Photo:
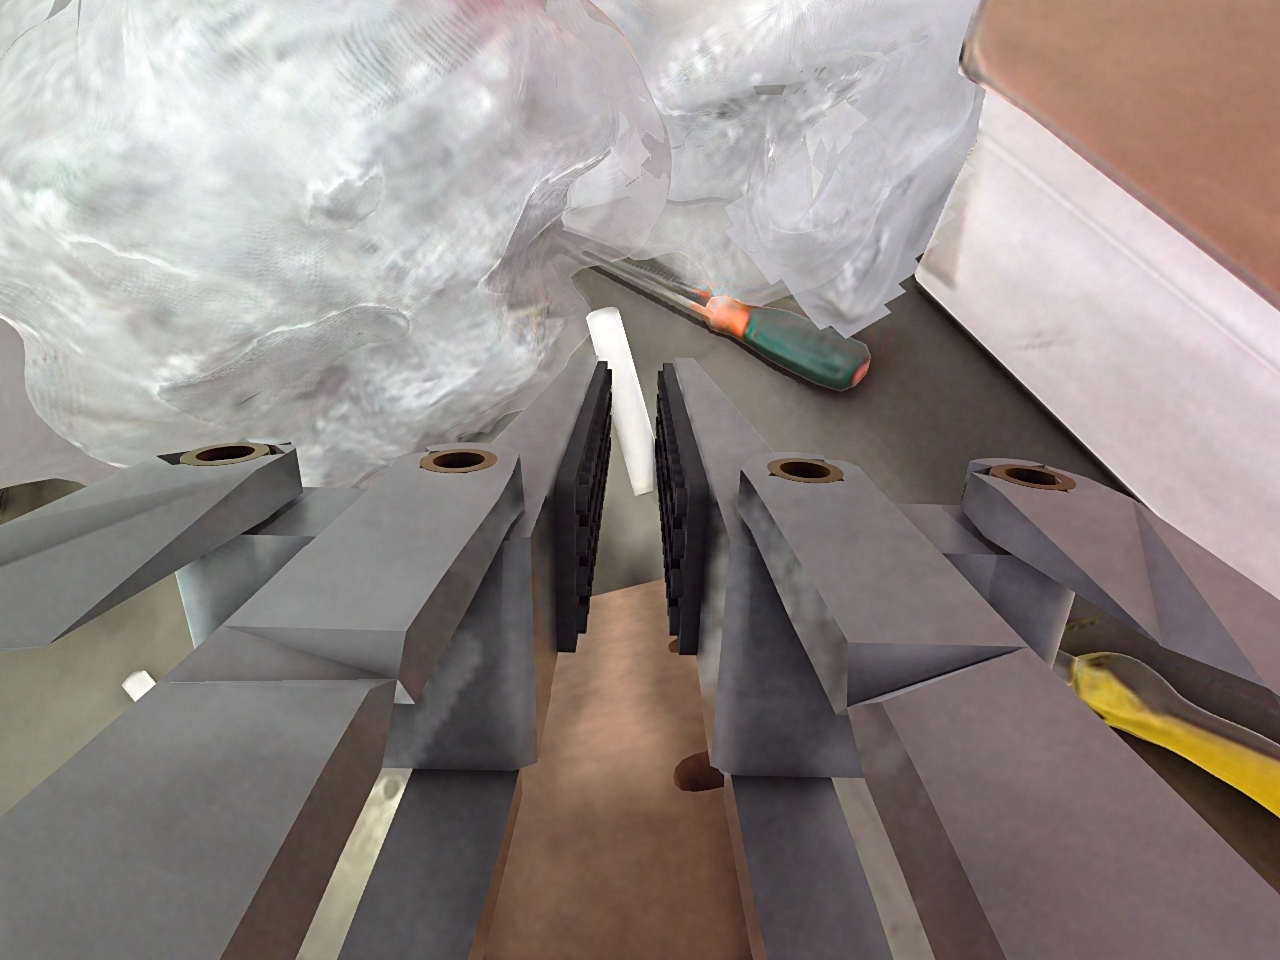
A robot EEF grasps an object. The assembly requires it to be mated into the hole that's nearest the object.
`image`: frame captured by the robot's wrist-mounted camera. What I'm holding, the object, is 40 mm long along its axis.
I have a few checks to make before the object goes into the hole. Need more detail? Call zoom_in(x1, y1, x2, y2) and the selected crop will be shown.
zoom_in(470, 300, 970, 800)
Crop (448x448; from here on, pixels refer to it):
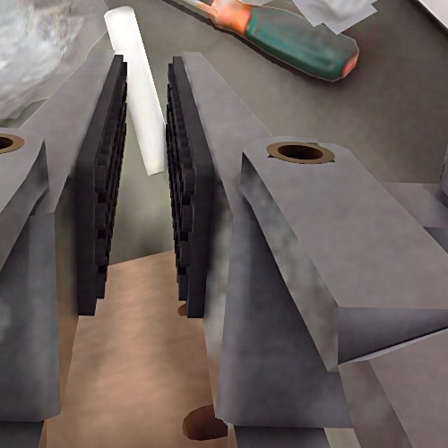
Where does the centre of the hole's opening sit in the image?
(198, 306)
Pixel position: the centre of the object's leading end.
(162, 172)
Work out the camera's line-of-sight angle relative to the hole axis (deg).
70
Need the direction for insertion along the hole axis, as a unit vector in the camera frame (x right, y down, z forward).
[0.25, 0.96, 0.08]
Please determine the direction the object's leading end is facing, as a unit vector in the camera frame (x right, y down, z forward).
[0.26, 0.96, -0.05]
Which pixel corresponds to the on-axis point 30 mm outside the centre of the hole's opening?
(168, 191)
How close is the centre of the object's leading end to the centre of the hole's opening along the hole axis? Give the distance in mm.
35.4 mm
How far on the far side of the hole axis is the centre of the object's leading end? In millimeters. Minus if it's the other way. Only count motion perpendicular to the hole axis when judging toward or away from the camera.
-3.8
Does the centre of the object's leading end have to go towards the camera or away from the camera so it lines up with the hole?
away
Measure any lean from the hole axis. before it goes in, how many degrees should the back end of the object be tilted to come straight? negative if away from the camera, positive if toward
+8°
